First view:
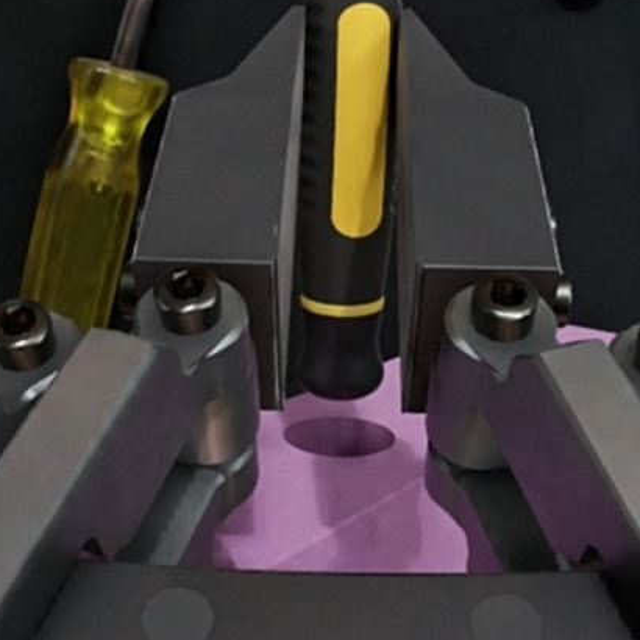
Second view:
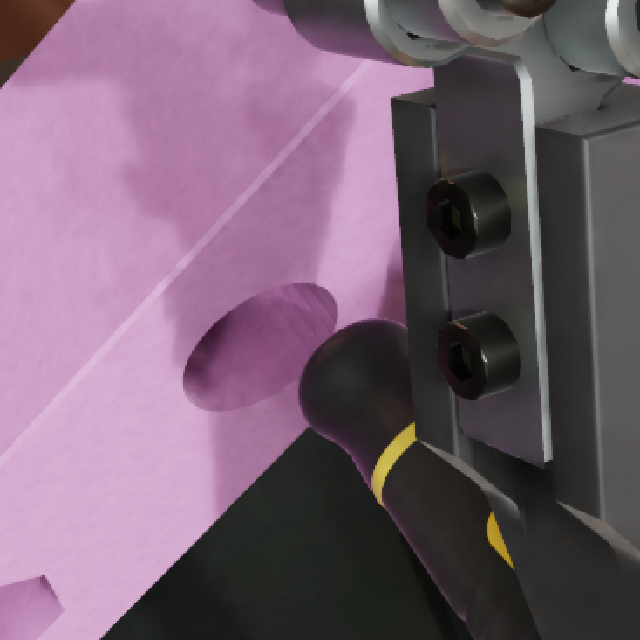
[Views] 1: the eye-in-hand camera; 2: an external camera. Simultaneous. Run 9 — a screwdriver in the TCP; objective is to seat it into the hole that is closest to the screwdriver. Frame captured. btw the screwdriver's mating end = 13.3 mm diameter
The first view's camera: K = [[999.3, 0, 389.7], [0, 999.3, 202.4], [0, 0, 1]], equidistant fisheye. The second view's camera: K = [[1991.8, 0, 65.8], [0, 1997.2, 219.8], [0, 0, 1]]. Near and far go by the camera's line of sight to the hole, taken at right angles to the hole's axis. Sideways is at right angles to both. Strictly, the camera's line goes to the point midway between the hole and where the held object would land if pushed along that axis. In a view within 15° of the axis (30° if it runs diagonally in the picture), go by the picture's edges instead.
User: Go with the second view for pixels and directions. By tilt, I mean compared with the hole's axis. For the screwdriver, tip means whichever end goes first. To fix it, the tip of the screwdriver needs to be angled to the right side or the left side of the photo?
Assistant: It needs to be angled to the right side.
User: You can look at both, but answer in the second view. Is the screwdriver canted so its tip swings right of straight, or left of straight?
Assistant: Left
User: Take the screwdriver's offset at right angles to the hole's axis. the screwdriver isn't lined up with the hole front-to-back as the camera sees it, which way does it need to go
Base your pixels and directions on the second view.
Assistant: back, away from the camera
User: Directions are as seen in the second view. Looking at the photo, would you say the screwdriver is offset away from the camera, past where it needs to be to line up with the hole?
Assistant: No
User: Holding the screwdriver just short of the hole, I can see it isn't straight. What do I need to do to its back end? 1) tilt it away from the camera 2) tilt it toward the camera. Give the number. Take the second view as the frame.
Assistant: 1
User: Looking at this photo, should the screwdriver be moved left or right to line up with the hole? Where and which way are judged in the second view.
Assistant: It should be moved left.
